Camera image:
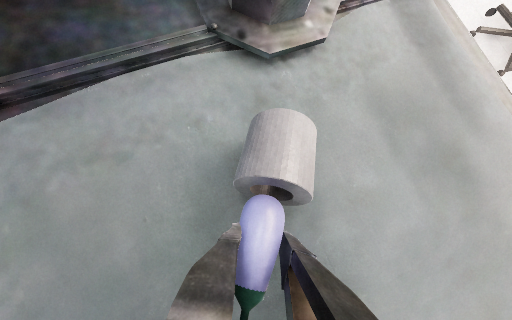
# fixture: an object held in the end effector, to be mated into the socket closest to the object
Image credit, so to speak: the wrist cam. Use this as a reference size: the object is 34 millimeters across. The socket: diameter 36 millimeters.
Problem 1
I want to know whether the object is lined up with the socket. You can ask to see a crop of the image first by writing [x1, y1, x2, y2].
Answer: [180, 90, 410, 320]
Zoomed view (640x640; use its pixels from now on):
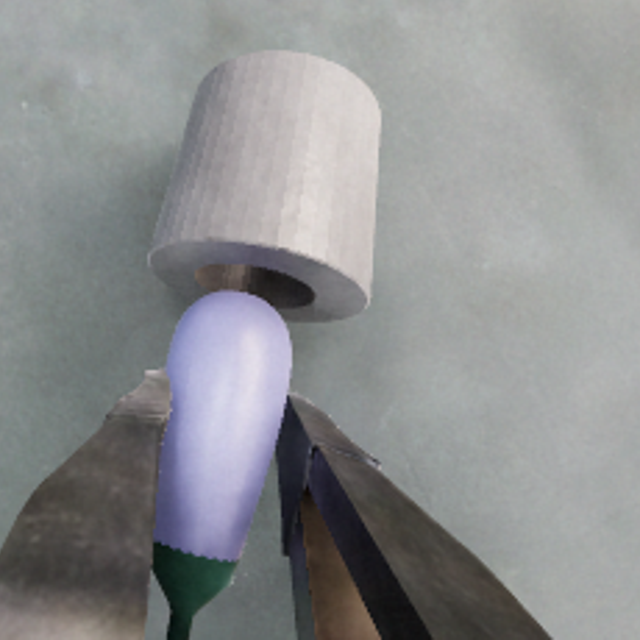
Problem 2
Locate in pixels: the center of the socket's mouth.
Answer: (254, 287)
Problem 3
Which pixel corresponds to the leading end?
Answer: (241, 295)
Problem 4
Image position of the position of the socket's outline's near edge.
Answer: (258, 266)
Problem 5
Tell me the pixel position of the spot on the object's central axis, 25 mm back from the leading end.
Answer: (225, 382)
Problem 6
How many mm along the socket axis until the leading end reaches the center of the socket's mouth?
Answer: 2 mm
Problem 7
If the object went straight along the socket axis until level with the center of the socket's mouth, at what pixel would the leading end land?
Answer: (242, 287)
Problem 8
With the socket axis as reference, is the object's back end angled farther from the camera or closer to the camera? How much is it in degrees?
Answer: 0.5° closer
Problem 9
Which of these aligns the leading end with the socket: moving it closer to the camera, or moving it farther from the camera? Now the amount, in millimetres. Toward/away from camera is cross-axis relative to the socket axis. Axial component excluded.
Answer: Hard to tell from this view: somewhere between 9 mm closer and 2 mm farther. A closer look or another angle would help.
